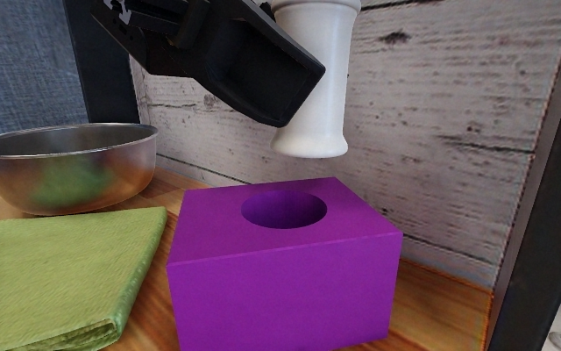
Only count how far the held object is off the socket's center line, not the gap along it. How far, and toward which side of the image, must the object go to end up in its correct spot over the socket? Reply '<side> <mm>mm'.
left 9.1mm
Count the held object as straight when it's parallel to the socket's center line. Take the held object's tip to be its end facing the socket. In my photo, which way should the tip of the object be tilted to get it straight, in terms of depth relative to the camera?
Away from the camera
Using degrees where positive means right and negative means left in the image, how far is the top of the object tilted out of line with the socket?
2°
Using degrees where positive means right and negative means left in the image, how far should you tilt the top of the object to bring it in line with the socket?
-2°
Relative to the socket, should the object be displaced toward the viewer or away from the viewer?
Toward the viewer
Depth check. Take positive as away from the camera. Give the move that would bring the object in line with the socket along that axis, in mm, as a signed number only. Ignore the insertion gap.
-10.7
